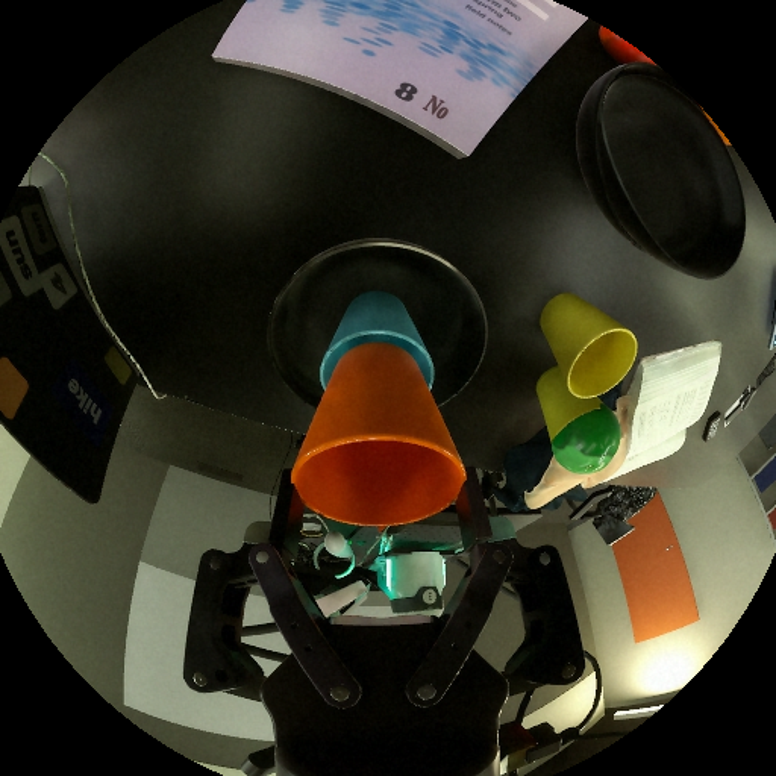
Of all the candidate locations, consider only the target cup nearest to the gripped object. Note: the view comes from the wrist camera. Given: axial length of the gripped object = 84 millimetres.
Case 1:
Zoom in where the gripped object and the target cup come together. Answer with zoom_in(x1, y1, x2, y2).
zoom_in(230, 290, 550, 610)
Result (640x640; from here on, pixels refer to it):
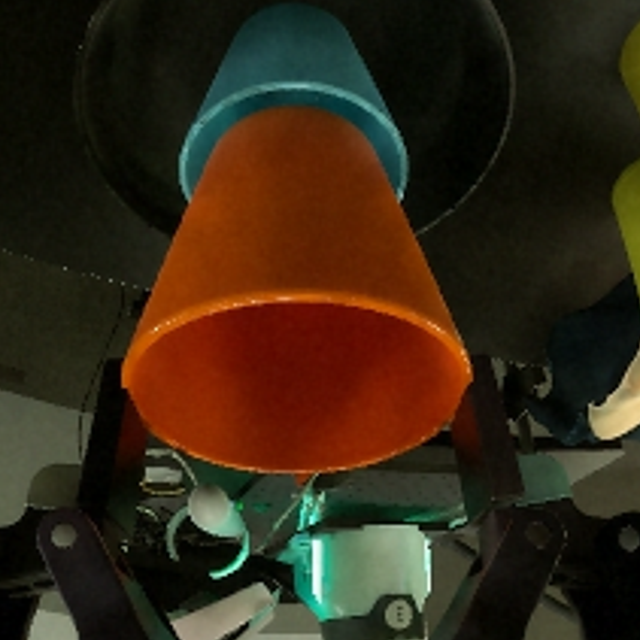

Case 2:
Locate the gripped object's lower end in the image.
(293, 175)

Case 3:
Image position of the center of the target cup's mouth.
(293, 180)

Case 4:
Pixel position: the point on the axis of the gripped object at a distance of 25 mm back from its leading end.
(294, 228)

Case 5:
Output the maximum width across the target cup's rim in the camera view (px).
216

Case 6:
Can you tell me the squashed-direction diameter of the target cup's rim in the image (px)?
160

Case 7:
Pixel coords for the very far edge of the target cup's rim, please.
(294, 251)

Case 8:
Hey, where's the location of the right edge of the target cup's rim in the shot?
(401, 179)

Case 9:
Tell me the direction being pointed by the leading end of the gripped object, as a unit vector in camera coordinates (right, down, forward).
[-0.04, -0.64, 0.77]

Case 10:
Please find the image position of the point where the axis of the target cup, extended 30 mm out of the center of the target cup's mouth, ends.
(294, 247)

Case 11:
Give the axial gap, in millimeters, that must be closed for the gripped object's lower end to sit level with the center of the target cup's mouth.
6 mm

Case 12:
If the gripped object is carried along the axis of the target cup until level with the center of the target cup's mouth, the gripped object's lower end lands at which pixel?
(293, 163)

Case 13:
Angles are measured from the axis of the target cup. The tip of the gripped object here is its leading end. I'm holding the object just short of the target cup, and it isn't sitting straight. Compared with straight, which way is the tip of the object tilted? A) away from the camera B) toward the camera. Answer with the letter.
A

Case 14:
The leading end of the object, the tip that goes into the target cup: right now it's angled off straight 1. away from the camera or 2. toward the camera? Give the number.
1

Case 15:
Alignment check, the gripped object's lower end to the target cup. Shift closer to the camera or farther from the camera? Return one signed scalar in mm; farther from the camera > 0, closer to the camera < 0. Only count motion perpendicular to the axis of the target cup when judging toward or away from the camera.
8

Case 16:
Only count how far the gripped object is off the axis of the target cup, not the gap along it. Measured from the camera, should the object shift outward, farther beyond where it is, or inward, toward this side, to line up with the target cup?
Outward
